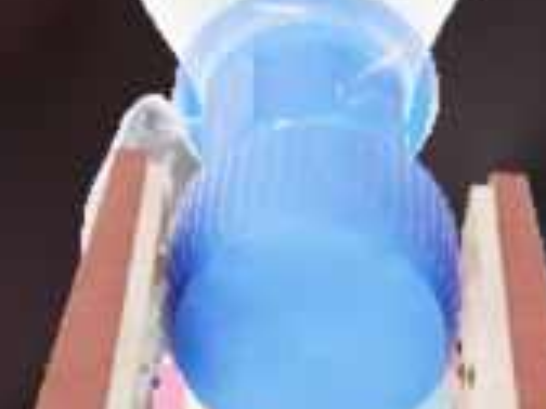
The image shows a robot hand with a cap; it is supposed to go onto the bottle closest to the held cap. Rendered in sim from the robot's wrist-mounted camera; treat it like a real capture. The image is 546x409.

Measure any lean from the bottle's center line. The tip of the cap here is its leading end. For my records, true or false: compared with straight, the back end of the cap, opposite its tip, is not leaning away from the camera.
True

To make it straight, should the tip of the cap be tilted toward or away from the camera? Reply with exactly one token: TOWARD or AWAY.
TOWARD

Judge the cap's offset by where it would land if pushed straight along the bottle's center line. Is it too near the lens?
Yes

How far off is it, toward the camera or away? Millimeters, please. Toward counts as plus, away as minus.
+3.0 mm

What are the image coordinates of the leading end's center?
(313, 243)

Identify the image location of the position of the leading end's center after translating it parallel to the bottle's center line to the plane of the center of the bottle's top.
(311, 168)

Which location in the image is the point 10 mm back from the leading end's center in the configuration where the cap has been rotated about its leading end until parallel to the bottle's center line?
(316, 312)

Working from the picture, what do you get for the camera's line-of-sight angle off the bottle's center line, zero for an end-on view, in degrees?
41

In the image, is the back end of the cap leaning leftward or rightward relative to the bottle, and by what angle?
Leftward, 3°

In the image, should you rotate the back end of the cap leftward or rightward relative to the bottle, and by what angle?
Rightward, 3°

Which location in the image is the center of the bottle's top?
(309, 189)

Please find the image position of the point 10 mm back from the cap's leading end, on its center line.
(311, 303)

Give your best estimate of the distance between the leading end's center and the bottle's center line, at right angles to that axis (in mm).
3.0
